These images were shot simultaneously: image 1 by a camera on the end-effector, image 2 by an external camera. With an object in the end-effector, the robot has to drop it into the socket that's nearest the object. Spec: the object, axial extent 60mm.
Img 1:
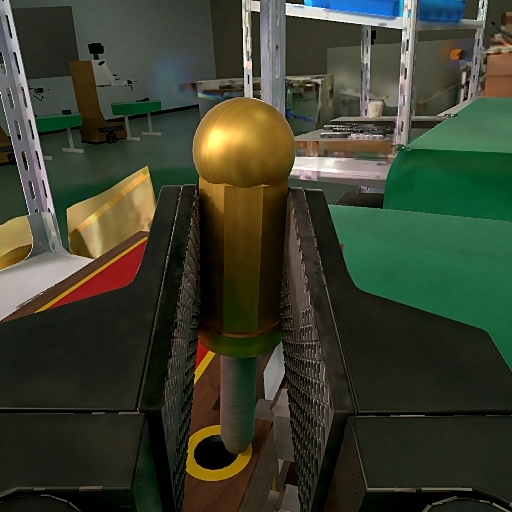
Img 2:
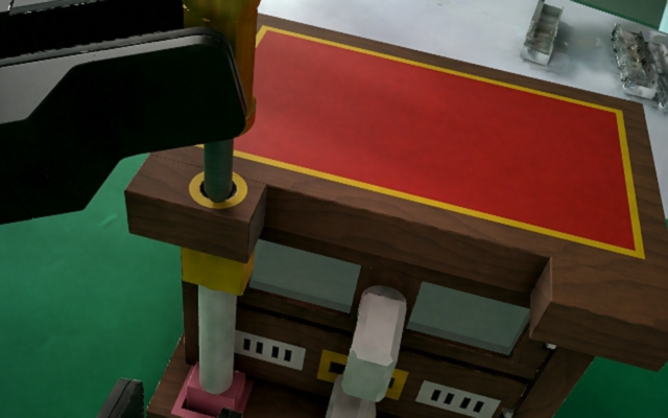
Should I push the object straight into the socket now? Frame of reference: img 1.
No. Tilt the object's back end 5 degrees to the left, pivoting on its bottom. Move the object 3.7 mm to the left and 0.5 mm away from the viewer. Then slide it straight in.
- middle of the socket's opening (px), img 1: (216, 451)
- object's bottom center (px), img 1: (236, 446)
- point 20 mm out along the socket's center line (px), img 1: (205, 359)
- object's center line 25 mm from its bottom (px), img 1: (239, 327)
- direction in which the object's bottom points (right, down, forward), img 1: [-0.04, 0.92, 0.39]
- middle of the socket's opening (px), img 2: (218, 188)
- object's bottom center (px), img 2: (217, 196)
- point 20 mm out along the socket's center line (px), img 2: (219, 117)
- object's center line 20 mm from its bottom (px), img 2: (218, 130)
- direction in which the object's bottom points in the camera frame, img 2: [-0.14, 0.64, 0.76]
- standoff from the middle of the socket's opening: 1.0 mm
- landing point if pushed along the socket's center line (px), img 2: (217, 199)
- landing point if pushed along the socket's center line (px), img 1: (237, 450)
